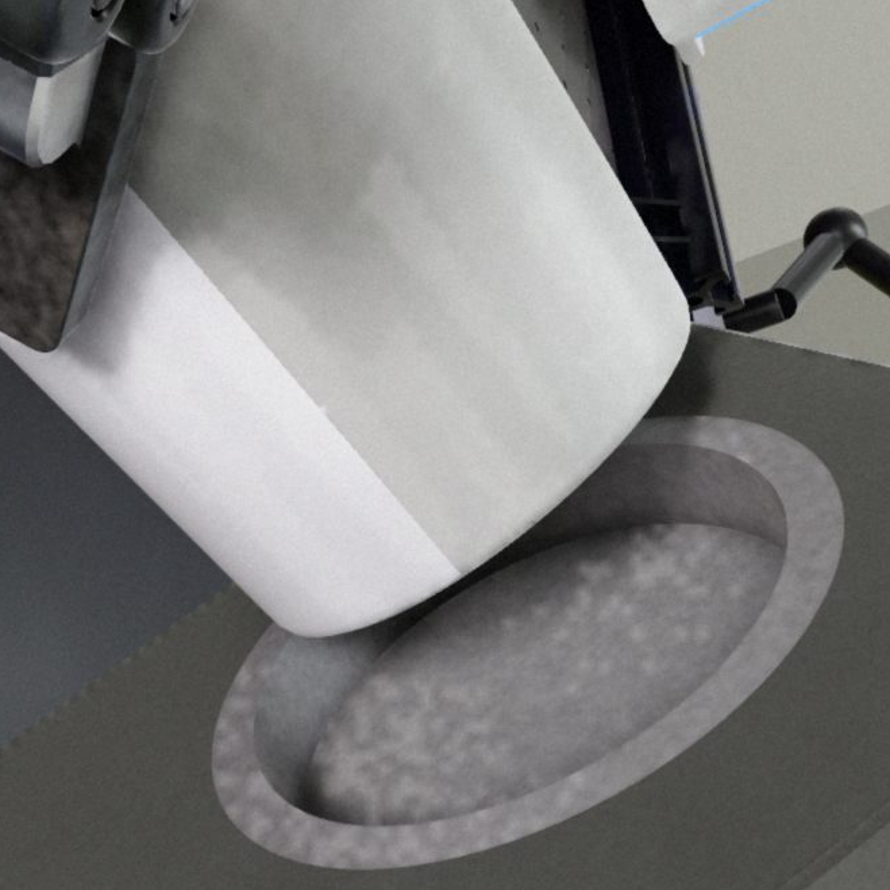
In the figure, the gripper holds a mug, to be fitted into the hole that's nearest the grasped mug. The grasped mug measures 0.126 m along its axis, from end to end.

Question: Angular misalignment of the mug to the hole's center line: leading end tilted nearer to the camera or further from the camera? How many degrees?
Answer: Nearer, 7 degrees
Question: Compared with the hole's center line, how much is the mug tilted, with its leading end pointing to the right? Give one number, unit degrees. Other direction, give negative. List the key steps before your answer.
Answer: Leading end at (475, 465)
50 mm back along its center line: (248, 181)
If it were straight, that would be at (307, 146)
The difference has a component of 68.7 px to the left
At about 7.87 px/mm, that's 68.7 / 7.87 = 8.7 mm
Its rear end leans asin(8.7 / 50) = 10° that way, so its leading end points to the right
So: 10
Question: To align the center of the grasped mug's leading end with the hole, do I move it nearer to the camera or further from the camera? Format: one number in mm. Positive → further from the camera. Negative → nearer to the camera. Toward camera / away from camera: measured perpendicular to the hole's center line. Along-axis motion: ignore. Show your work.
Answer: Leading end at (475, 465), hole at (501, 614)
Gap along the axis ≈ 9.3 mm
Pushed straight in, it lands at (503, 516)
Its miss has a component of 85.8 px further from the camera
Scale that way ≈ 3.54 px/mm
Offset = 85.8 / 3.54 = 24.2 mm
So: -24.2
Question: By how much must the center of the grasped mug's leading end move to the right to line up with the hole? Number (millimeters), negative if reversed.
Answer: -6.5
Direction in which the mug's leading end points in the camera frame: [0.63, 0.71, 0.33]
